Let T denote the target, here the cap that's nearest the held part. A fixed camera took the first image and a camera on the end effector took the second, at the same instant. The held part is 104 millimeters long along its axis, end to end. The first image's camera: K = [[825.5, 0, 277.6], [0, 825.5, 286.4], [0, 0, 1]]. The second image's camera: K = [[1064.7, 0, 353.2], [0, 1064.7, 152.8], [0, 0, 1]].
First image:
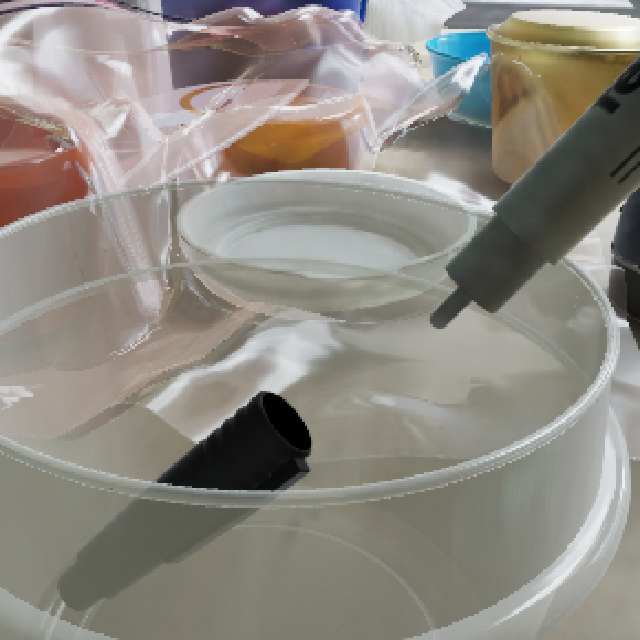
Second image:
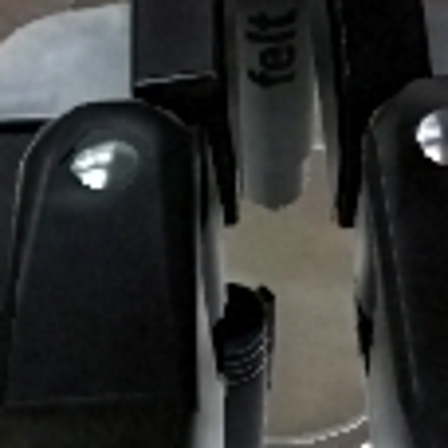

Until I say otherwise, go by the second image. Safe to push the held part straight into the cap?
No. Swing the held part's back end 6.6 deg away from the camera, pivoting on its leading end. Shift the held part 7.6 mm left and 1.8 mm away from the camera. Then push it straight in.
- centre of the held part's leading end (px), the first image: x=432, y=326
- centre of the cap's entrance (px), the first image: x=286, y=421
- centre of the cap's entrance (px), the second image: x=228, y=312
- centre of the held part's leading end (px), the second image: x=274, y=208
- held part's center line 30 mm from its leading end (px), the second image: x=270, y=72
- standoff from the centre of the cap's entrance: 28.4 mm
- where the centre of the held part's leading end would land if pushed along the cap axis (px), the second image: x=276, y=319
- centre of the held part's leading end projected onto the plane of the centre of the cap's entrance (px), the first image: x=281, y=446

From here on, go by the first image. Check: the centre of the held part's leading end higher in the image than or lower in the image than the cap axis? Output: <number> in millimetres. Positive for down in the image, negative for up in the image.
2.4

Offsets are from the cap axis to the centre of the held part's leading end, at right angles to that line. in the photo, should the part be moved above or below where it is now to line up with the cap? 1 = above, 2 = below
1
